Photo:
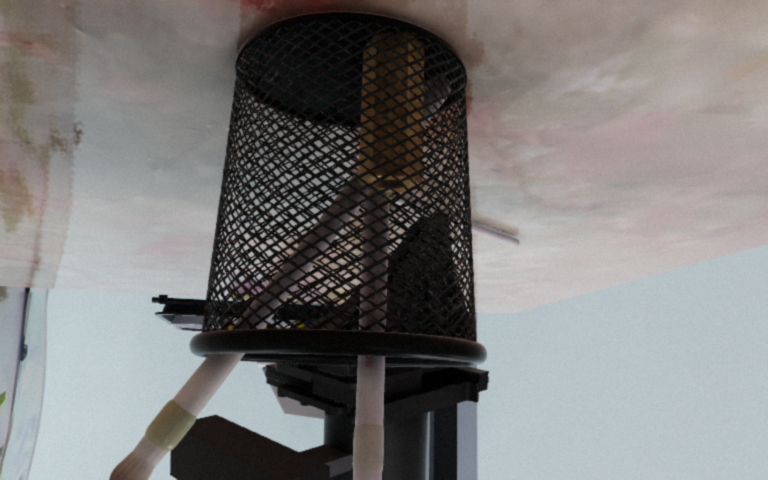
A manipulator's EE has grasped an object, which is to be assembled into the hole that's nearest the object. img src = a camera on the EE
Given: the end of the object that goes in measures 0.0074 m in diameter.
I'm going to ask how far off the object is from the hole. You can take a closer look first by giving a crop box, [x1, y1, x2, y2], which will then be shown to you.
[320, 160, 420, 260]
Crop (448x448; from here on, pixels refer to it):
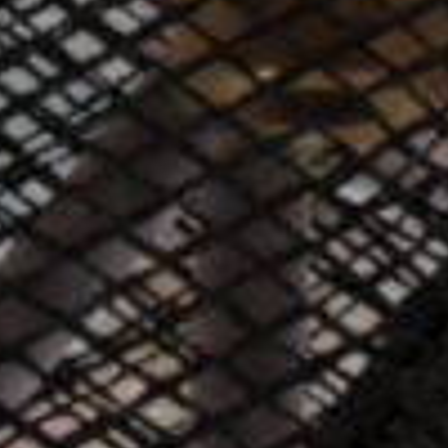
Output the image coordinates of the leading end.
x=255, y=135
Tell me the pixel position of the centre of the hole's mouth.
x=314, y=109
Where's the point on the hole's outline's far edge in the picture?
x=312, y=129
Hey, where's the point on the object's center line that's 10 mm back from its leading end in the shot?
x=251, y=271
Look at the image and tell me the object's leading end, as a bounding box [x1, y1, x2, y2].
[210, 113, 301, 158]
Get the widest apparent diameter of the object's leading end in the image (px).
91 px
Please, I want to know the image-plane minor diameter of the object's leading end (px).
45 px
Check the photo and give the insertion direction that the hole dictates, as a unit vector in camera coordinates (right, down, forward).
[0.03, -0.97, 0.22]
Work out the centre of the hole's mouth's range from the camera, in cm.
18.8 cm
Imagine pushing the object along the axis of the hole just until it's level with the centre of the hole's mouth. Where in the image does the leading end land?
x=256, y=123
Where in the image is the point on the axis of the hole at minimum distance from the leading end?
x=313, y=122
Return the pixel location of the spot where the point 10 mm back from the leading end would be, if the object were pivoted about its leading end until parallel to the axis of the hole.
x=251, y=282
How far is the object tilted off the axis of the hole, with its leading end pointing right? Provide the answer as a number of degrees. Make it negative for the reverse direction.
0
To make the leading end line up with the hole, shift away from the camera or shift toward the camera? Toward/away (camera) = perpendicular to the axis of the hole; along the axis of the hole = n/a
Toward
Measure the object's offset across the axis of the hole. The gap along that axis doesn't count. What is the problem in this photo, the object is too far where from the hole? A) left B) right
A
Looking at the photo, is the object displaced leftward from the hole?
Yes
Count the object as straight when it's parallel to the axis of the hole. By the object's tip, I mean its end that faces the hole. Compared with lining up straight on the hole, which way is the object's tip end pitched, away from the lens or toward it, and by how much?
Away from the lens, 12°
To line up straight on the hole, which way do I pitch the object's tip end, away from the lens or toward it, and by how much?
Toward the lens, 12°
